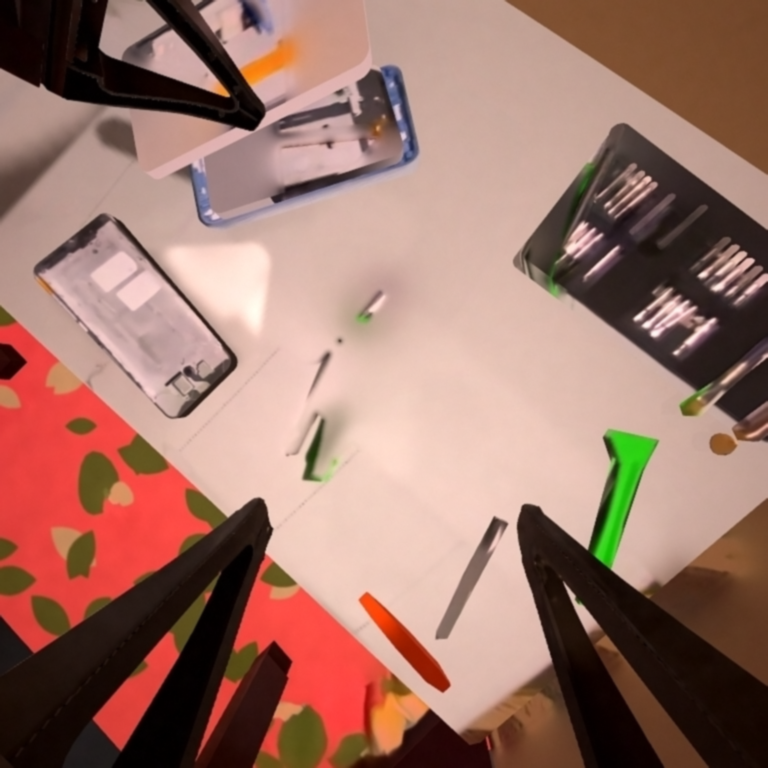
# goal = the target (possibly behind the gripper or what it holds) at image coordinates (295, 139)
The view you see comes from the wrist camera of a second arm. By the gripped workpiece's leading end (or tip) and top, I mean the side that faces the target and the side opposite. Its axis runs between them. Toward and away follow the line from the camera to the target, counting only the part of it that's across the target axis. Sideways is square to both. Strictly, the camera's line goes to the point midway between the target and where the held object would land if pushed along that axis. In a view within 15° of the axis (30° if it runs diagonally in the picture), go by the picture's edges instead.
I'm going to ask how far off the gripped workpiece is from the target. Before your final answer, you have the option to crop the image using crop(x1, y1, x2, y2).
crop(0, 0, 470, 470)
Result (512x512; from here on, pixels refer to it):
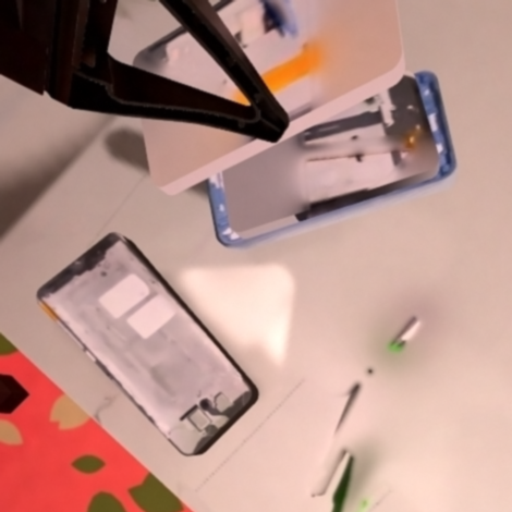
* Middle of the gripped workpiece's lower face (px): (265, 72)
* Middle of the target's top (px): (322, 151)
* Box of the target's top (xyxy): [218, 71, 435, 230]
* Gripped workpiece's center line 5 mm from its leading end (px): (257, 60)
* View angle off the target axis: 48 degrees
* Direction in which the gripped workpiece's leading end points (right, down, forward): [0.21, 0.01, 0.98]
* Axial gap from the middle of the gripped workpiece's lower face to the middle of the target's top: 41.7 mm
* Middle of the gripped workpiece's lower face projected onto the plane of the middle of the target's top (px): (302, 149)
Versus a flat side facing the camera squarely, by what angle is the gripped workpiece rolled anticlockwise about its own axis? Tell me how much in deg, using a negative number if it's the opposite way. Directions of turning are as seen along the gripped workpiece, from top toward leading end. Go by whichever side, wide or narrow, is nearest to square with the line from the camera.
-18
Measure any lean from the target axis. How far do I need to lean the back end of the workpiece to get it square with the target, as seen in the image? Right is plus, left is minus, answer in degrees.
8°
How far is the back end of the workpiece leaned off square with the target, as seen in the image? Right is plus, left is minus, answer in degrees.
-8°
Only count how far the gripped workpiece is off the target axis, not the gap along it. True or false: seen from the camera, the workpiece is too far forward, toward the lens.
False
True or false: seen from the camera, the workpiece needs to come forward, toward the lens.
True
